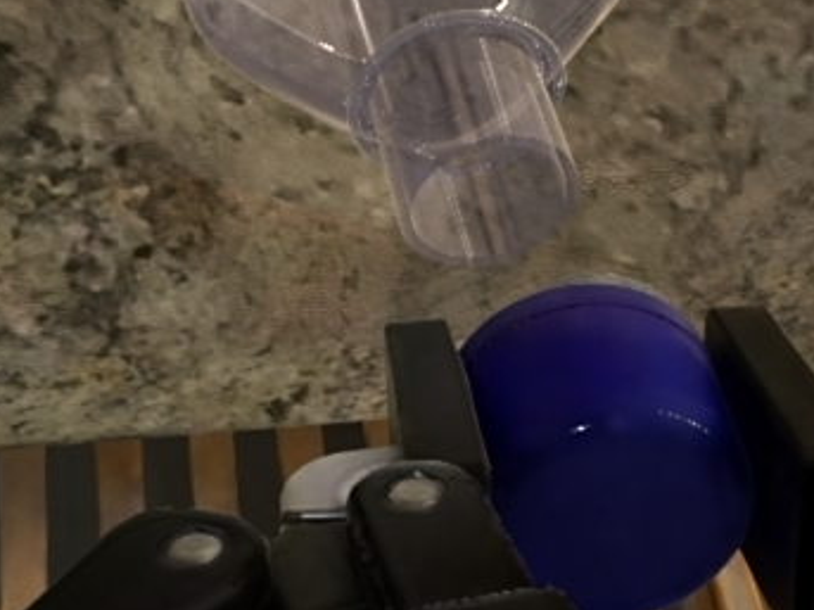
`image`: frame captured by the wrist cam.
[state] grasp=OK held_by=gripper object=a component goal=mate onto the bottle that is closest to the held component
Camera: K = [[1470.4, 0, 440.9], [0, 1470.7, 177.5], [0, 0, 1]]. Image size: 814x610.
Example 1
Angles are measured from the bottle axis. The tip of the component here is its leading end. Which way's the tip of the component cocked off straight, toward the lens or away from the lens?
Away
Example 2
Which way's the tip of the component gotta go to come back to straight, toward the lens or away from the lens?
Toward
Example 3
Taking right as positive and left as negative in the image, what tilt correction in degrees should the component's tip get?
-2°
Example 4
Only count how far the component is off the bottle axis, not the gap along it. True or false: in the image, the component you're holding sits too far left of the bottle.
False
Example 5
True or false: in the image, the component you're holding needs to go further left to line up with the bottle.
True
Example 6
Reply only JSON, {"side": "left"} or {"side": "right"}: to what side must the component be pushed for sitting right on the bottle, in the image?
{"side": "left"}
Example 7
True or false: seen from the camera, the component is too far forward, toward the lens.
True
